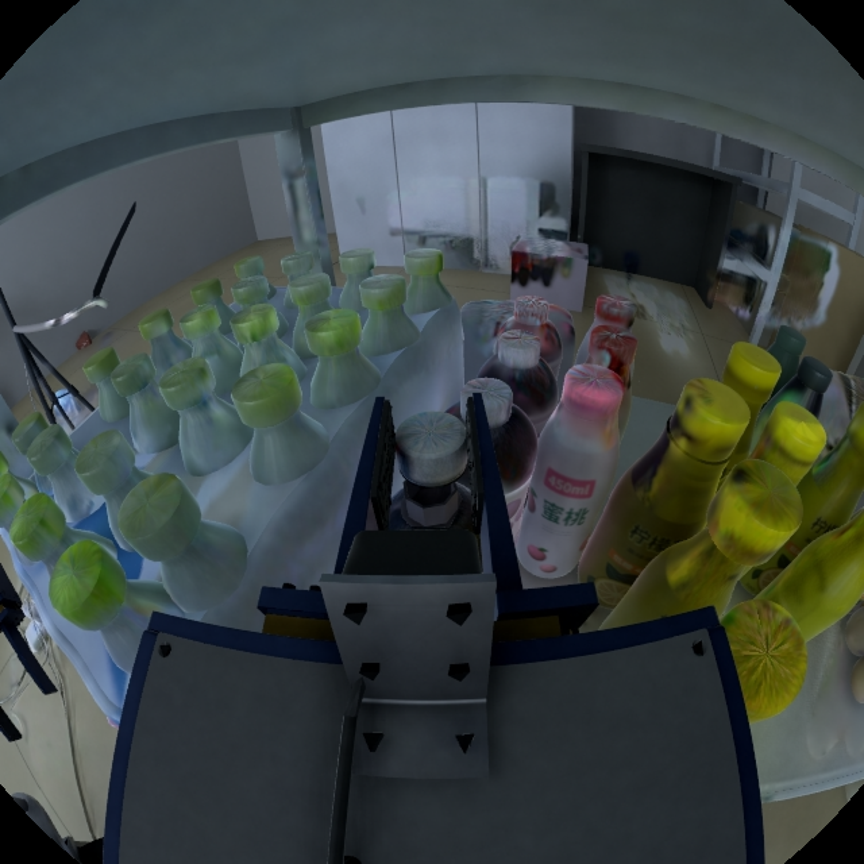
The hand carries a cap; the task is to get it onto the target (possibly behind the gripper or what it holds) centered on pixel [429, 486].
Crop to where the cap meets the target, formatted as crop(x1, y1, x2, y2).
crop(370, 400, 510, 540)
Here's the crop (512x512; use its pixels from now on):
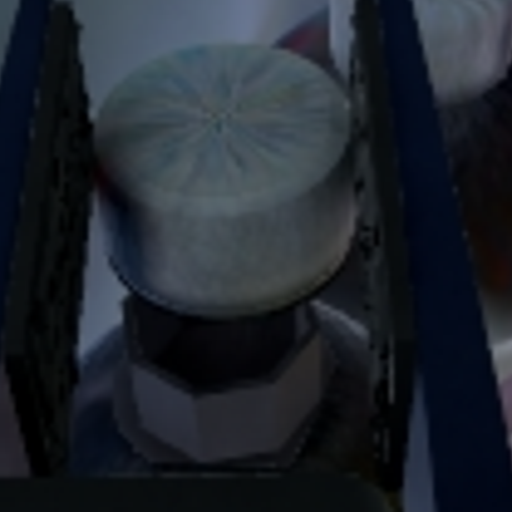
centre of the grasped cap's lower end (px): [229, 226]
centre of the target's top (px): [218, 315]
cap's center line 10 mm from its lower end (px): [224, 169]
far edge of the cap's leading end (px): [221, 140]
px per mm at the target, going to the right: 7.7
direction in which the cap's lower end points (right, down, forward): [0.07, 0.74, 0.67]
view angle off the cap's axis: 44 degrees
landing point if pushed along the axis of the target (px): [235, 286]
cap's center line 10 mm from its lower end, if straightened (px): [224, 169]
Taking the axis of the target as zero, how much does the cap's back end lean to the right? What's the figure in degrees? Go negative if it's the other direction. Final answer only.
0
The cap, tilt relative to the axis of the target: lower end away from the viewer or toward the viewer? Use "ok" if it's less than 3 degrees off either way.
ok
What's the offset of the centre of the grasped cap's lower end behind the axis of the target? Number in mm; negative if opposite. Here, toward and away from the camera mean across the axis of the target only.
5
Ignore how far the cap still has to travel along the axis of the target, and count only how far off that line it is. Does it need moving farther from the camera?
No.
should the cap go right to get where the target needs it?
no
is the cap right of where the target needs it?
yes
